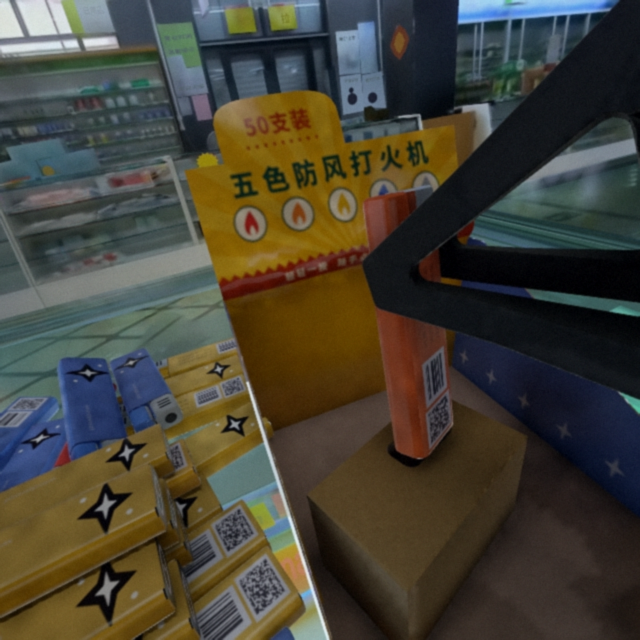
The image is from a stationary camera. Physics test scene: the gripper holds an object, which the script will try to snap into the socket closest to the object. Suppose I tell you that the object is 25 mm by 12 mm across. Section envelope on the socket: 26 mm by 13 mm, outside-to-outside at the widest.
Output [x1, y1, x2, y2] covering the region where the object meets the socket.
[330, 320, 570, 560]
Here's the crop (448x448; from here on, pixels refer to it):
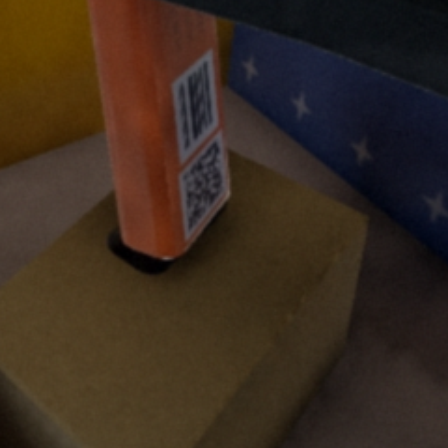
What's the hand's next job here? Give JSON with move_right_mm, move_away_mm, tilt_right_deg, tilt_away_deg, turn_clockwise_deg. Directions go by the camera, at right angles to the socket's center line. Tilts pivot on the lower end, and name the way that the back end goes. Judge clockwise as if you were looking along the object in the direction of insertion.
{"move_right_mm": -1.8, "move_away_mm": 2.6, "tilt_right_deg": 6, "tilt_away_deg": -10, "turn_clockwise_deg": 8}
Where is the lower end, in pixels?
(177, 215)
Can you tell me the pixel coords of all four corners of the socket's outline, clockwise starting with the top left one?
(98, 243), (178, 169), (235, 199), (155, 282)
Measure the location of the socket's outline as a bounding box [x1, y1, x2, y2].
[98, 169, 235, 282]
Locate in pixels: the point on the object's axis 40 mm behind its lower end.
(155, 17)
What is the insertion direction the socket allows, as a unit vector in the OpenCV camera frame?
[0.13, 0.86, 0.48]
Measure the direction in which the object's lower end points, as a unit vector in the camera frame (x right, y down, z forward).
[0.18, 0.94, 0.30]
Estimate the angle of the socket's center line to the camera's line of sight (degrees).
43°
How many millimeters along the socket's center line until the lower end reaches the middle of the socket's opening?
4.4 mm
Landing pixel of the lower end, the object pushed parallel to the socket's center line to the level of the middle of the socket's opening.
(177, 232)
